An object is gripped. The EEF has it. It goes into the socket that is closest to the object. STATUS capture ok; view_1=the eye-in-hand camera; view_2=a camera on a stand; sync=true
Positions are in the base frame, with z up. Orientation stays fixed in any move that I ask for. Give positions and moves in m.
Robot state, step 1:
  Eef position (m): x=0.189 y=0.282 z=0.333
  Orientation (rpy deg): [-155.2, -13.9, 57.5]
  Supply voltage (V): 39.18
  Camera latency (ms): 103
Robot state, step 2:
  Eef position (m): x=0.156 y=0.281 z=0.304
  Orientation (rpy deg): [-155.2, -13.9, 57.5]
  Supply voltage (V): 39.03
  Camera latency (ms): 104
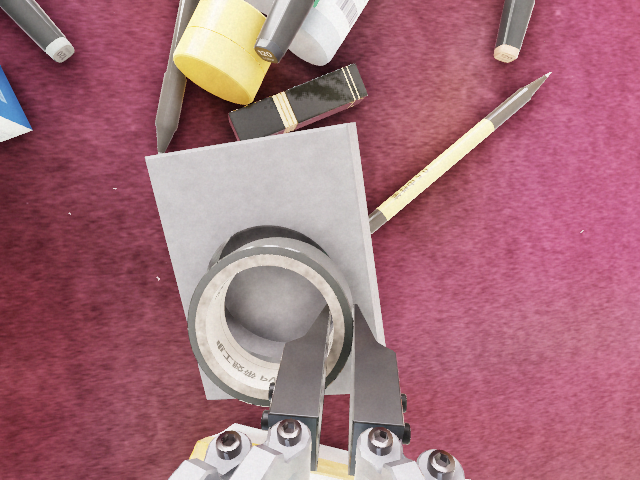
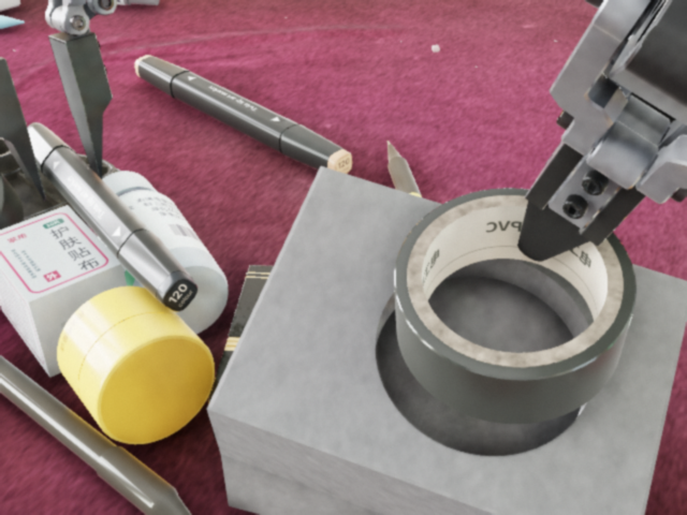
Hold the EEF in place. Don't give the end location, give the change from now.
x=0.000 y=0.000 z=0.000
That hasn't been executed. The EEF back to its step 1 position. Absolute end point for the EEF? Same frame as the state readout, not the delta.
x=0.189 y=0.282 z=0.333
